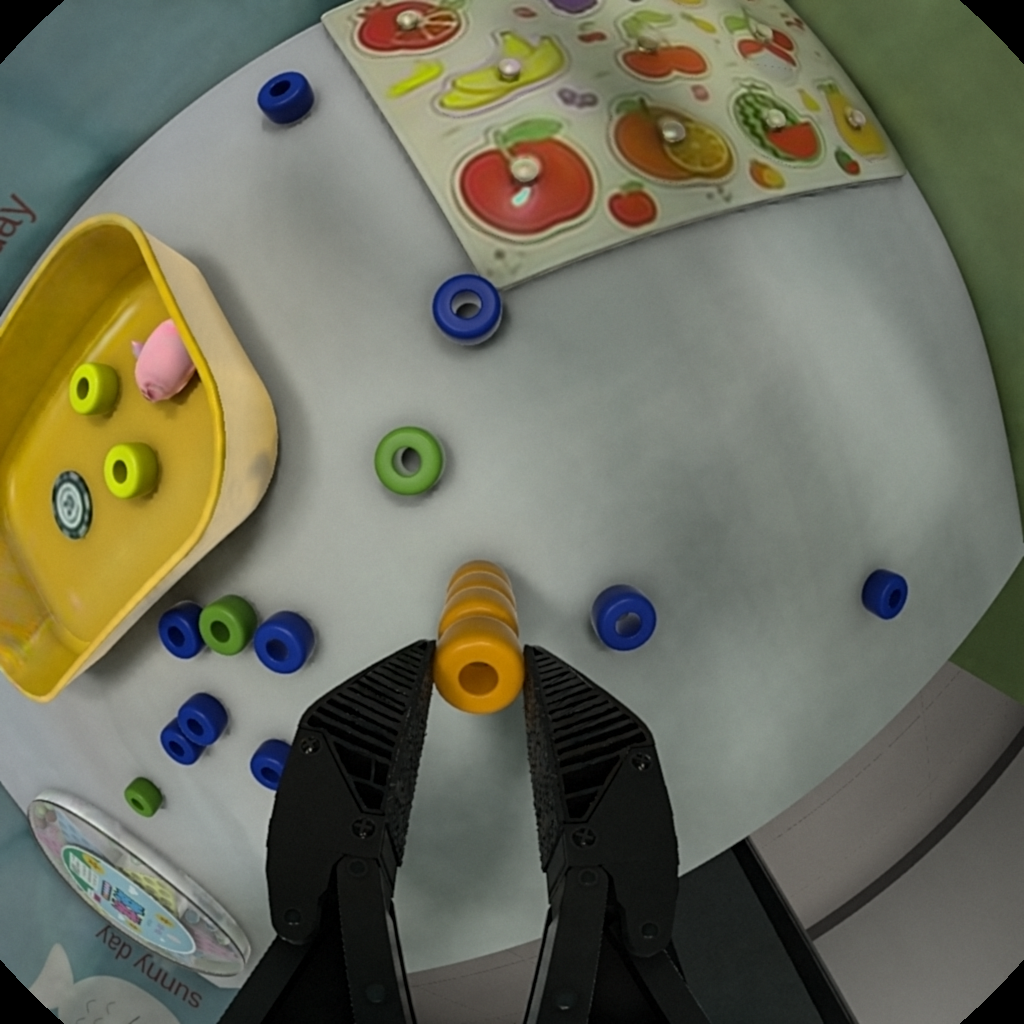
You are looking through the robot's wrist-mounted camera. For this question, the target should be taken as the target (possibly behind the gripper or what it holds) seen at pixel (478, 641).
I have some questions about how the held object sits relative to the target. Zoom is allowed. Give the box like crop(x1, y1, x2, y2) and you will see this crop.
crop(420, 570, 580, 730)
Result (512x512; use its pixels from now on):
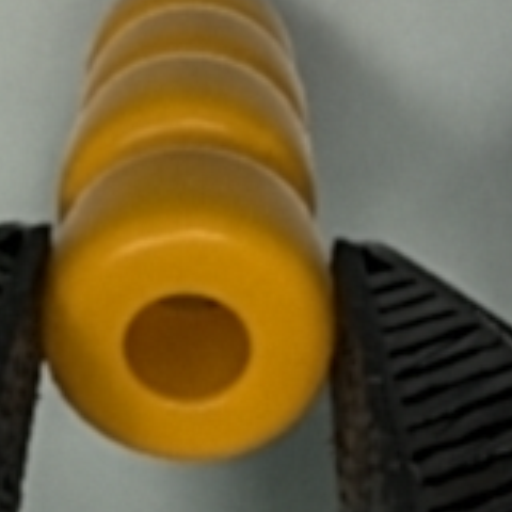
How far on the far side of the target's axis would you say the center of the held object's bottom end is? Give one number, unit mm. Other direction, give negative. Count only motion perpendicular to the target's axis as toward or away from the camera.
2.5
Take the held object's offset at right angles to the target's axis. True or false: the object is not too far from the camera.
False
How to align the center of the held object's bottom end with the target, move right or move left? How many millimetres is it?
Left, 0.7 mm
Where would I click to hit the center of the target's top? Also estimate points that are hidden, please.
(185, 228)
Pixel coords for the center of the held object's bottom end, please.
(190, 260)
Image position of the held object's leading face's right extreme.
(318, 267)
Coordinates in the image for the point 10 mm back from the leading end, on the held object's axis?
(188, 305)
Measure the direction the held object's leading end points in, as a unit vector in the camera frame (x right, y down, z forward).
[-0.05, -0.16, 0.99]
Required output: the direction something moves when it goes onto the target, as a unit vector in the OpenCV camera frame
[-0.04, -0.17, 0.98]
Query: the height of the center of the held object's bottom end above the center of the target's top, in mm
2.4 mm
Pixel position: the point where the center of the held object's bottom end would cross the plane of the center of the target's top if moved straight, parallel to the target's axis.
(190, 250)
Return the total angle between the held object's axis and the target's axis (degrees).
1°
